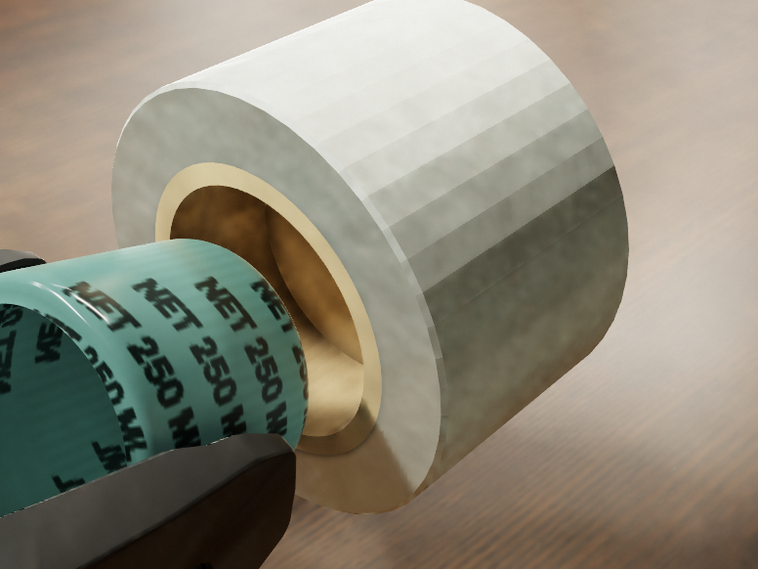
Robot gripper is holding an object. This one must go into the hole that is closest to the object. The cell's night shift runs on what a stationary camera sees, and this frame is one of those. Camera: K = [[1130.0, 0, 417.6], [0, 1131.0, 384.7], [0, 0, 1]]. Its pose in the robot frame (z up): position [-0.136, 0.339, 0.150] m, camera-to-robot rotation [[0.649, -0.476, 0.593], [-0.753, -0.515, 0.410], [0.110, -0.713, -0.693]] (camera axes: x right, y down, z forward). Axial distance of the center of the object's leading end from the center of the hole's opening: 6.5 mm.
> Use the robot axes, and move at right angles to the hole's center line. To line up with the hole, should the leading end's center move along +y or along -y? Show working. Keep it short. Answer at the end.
Move toward the bottom of the picture ≈ -1.9 mm, along [0.00, -0.78, -0.63]
Move to the far side ≈ -4.0 mm, along [0.00, 0.63, -0.78]
y: -1.9 × -0.78 + -4.0 × 0.63 = -1.0 mm
Answer: -y

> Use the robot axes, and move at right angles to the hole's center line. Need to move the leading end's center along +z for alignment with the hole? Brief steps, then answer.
Move toward the bottom of the picture ≈ -1.9 mm, along [0.00, -0.78, -0.63]
Move to the far side ≈ -4.0 mm, along [0.00, 0.63, -0.78]
z: -1.9 × -0.63 + -4.0 × -0.78 = 4.3 mm
Answer: Yes

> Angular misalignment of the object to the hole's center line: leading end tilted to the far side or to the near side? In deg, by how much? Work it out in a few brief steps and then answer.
If it were straight, the object would be seen about 61° from end-on
It's seen about 46° from end-on
Its tail end leans 61 - 46 = 15° to the near side, so its leading end points to the far side
Answer: Far side, 15 degrees

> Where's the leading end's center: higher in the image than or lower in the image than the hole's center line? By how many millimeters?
Lower, 1.9 mm

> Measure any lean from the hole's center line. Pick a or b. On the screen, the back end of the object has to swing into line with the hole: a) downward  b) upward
a

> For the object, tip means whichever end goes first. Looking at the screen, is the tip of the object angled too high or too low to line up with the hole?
Too low

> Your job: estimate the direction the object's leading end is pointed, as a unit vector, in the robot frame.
[0.95, 0.06, -0.29]

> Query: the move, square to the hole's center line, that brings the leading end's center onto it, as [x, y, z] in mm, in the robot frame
[0.0, -1.0, 4.3]

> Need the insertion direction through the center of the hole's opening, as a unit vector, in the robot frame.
[1.00, 0.00, 0.00]

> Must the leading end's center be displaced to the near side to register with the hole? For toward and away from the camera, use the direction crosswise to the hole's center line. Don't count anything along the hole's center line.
Yes

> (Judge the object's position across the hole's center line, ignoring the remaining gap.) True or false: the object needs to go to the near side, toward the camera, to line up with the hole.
True

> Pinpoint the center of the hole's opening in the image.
(261, 316)

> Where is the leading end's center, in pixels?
(217, 361)

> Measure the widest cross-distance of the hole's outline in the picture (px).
280 px

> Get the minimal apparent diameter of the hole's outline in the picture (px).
147 px

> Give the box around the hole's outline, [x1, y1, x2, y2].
[170, 185, 363, 435]

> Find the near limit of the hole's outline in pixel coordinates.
(330, 273)

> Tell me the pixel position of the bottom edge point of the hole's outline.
(334, 433)

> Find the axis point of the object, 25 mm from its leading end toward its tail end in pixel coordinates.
(57, 423)

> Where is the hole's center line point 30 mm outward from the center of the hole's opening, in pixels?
(60, 437)

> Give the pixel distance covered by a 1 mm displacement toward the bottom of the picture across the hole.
8.1

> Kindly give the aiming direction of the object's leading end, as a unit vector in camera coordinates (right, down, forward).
[0.54, -0.28, 0.80]

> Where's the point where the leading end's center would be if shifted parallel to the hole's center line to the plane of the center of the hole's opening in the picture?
(255, 338)
